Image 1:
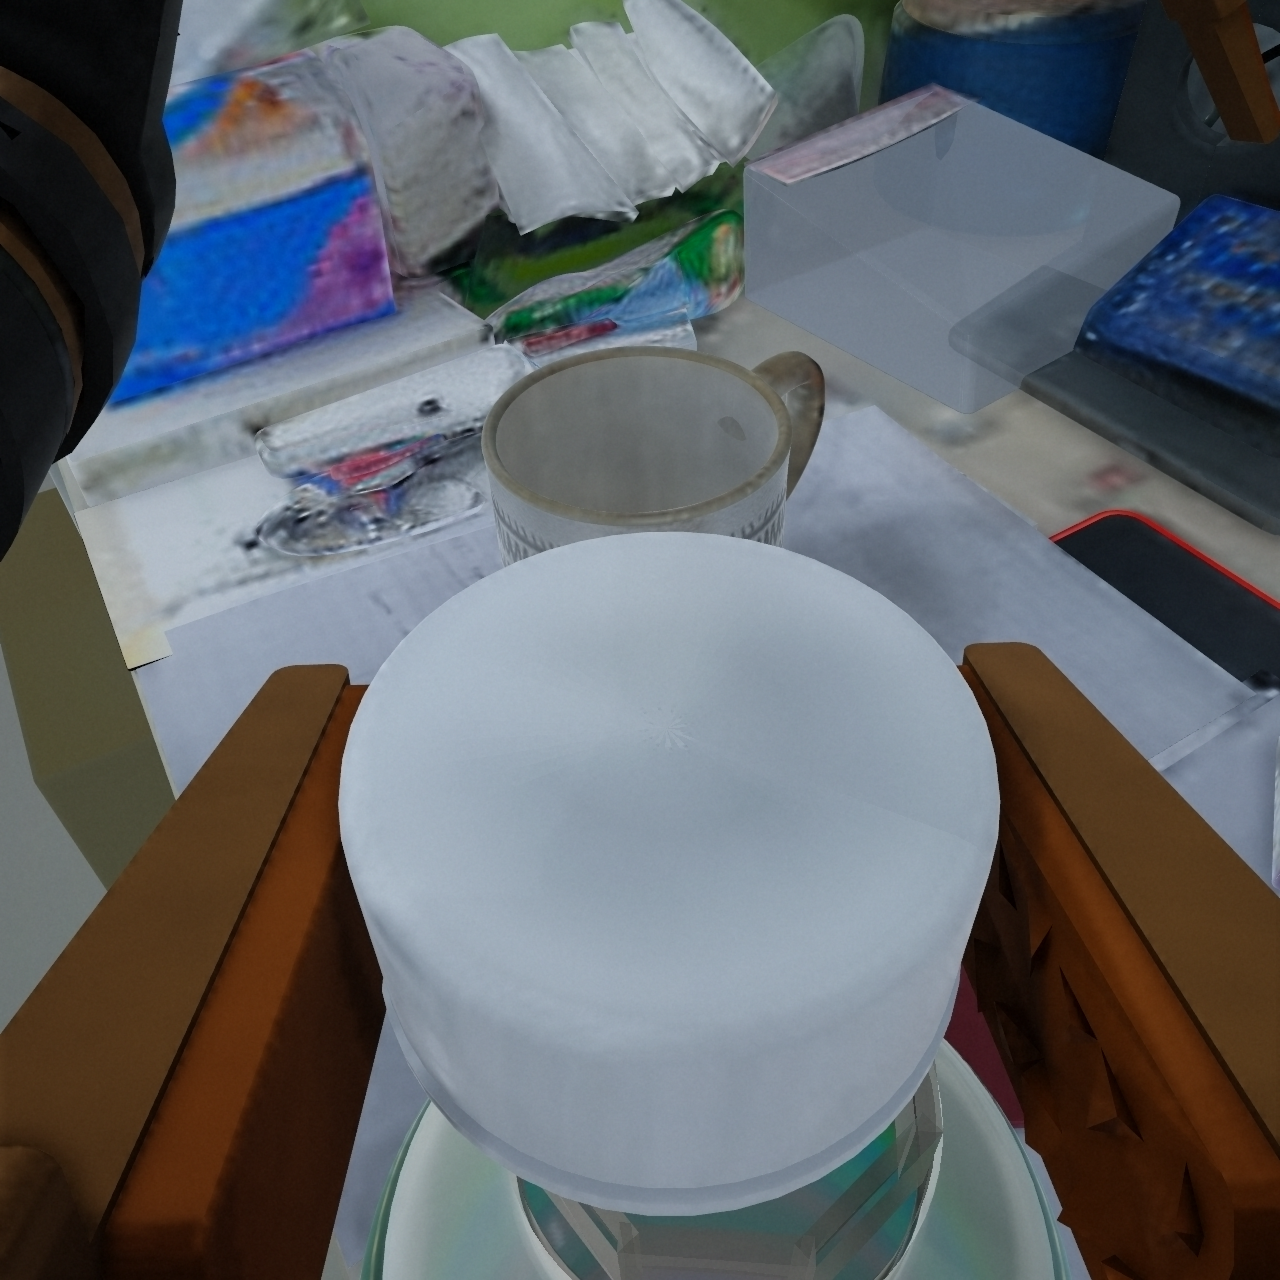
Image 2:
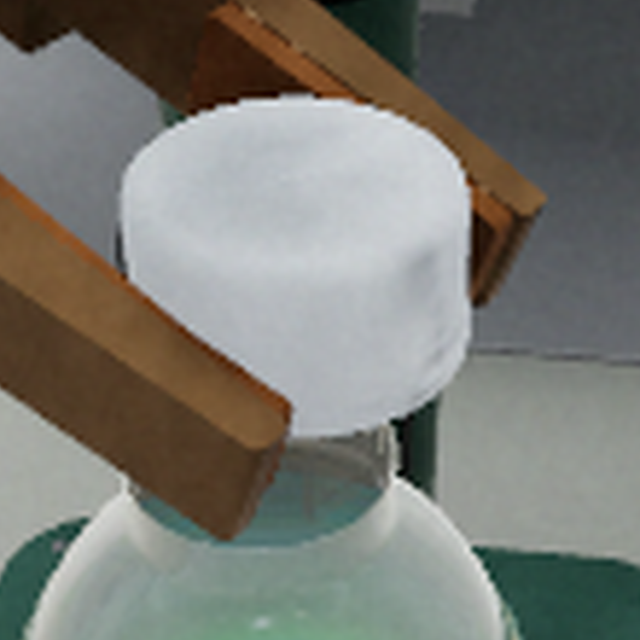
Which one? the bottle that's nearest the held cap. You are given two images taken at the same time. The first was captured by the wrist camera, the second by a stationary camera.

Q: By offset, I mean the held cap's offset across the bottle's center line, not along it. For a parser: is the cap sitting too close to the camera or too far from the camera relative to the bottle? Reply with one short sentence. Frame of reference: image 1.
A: It is too far from the camera.
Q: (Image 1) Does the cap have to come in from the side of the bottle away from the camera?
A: Yes
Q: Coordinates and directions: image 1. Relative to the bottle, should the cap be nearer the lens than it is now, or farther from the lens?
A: Nearer
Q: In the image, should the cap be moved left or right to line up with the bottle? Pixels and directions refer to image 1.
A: Right
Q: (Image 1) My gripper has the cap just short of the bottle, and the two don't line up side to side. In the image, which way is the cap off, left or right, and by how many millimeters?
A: Left, 3.0 mm
